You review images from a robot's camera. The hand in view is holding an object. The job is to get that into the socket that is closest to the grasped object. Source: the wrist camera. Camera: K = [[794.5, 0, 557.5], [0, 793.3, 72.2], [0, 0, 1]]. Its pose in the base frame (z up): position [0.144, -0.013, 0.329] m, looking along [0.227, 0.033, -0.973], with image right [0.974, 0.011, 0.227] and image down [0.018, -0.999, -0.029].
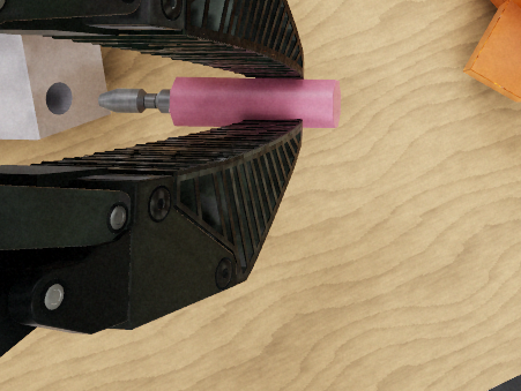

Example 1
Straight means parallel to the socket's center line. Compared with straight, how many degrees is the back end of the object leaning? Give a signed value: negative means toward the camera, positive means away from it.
+18°
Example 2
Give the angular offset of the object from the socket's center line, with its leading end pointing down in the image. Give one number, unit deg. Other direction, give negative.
0
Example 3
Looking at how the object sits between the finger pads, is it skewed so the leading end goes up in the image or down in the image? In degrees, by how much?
0°
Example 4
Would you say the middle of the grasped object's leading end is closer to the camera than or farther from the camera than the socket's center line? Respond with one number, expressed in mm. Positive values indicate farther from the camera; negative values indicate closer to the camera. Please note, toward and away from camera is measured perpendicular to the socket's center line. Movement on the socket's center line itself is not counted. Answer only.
-4
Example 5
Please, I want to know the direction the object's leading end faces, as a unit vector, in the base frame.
[-0.99, 0.01, -0.11]
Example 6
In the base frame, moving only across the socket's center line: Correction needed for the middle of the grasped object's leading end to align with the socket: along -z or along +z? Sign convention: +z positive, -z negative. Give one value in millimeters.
-3
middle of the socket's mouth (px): (59, 98)
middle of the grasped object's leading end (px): (100, 100)
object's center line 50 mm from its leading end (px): (312, 103)
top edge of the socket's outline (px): (59, 82)
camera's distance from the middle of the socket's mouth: 23.5 cm
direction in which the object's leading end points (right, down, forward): [-0.99, -0.02, -0.12]
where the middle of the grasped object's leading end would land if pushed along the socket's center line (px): (46, 99)
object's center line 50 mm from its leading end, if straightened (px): (288, 102)
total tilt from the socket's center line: 18°
